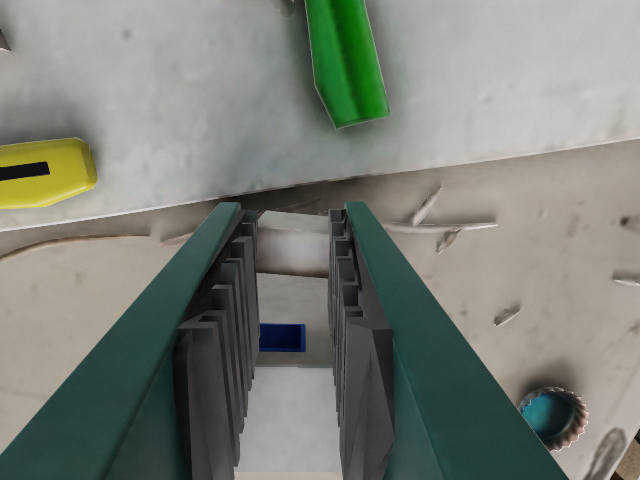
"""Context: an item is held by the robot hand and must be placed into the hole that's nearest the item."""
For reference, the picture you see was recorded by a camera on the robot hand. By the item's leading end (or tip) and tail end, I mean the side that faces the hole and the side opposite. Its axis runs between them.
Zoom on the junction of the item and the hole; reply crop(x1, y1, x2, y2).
crop(170, 140, 480, 450)
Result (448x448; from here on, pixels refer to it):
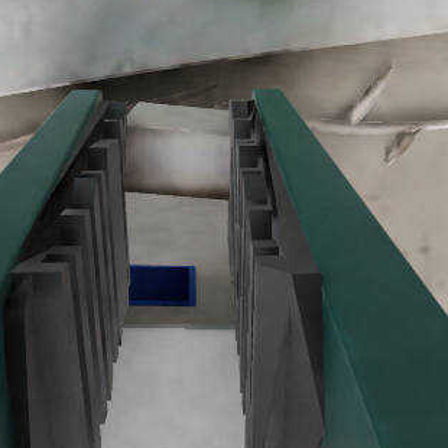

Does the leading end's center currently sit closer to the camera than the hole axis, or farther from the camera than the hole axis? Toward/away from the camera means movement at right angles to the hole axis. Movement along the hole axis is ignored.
Closer

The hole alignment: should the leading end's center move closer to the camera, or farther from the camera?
Farther
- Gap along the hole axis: 17.0 mm

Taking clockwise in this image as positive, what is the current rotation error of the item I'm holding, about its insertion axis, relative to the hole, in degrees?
+9.1°

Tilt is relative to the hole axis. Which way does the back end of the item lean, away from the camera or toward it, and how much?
Toward the camera, 8.1 degrees.

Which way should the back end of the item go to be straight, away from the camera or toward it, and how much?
Away from the camera, 8.1 degrees.
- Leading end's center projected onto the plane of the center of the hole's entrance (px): (180, 286)
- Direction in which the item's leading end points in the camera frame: [-0.03, 0.93, 0.36]
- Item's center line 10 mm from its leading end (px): (184, 117)

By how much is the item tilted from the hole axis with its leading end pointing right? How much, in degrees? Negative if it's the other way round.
1.0
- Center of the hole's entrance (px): (126, 283)
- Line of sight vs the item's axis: 65.3°

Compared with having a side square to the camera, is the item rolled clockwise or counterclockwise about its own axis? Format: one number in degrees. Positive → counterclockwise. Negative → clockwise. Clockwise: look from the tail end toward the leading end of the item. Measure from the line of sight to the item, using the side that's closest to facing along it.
-9.8

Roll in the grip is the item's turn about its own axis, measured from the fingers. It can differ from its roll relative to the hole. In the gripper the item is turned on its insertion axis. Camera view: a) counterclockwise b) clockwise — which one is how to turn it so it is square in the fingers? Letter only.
a

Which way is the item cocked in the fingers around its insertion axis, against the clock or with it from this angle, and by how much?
With the clock, 9.6°
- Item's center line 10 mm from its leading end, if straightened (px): (184, 115)
